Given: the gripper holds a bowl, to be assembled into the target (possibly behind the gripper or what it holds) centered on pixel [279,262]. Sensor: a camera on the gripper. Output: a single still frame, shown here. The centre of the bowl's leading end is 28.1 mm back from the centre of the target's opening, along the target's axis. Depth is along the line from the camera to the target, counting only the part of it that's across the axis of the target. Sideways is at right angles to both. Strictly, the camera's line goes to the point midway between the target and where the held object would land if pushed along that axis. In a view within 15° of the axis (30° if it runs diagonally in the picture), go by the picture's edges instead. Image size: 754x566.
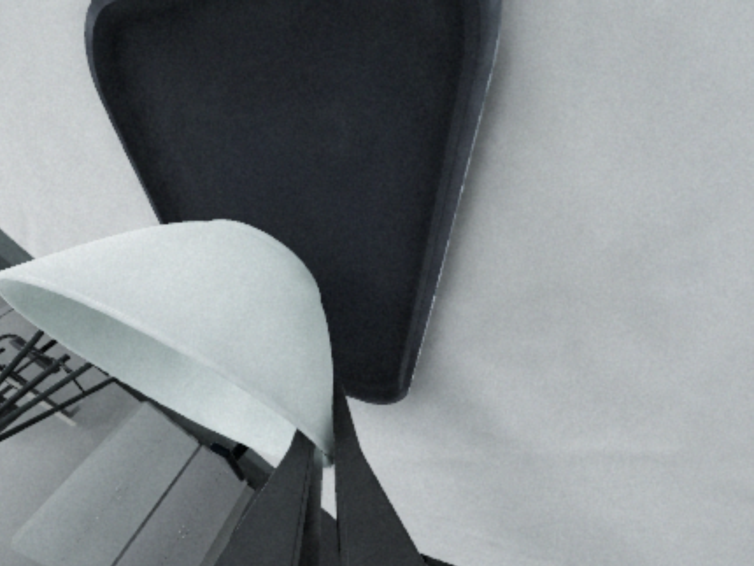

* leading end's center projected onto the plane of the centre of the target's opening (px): (286, 247)
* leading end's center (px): (255, 280)
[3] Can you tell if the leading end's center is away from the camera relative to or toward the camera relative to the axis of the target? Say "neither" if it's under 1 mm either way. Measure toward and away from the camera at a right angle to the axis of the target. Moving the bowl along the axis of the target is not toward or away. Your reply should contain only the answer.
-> toward
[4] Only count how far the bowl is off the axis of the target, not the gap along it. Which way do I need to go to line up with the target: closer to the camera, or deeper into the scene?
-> Deeper into the scene.
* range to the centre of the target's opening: 16.4 cm
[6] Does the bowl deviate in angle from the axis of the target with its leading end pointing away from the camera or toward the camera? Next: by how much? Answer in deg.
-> toward, 6.4°
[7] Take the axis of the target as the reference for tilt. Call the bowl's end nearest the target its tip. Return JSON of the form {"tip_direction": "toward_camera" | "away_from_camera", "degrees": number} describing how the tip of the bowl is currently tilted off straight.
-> {"tip_direction": "toward_camera", "degrees": 6.4}
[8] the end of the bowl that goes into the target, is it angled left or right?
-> left
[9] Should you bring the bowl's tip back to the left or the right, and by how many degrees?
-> The right, 8.5°
